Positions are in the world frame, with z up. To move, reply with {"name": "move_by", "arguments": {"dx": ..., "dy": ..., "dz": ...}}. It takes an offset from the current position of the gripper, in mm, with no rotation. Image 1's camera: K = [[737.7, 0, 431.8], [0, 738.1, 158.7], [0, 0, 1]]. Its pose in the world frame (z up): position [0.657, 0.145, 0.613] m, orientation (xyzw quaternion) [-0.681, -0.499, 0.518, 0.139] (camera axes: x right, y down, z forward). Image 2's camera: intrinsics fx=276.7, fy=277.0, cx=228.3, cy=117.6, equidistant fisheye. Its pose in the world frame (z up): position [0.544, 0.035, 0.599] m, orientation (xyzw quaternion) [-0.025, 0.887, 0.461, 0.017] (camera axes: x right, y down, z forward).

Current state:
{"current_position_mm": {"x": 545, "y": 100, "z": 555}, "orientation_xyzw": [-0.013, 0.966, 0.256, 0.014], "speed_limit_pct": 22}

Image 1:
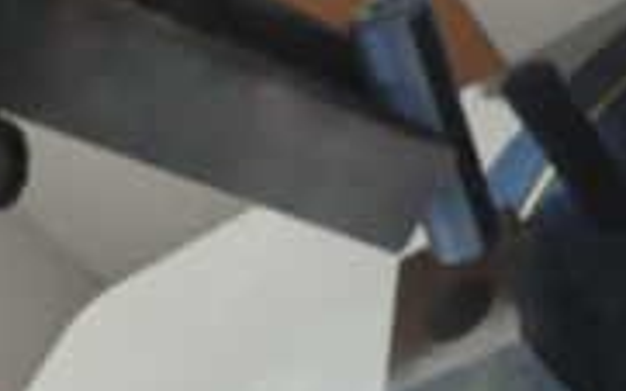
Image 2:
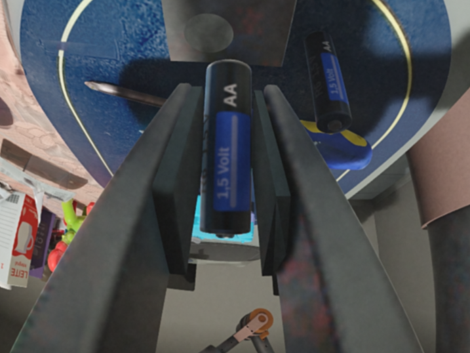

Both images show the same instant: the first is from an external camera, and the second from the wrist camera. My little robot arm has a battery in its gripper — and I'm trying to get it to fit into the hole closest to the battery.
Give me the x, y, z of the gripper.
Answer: {"x": 545, "y": 100, "z": 555}
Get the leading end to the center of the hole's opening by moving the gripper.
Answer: {"name": "move_by", "arguments": {"dx": 7, "dy": -7, "dz": -8}}
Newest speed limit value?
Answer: 22%
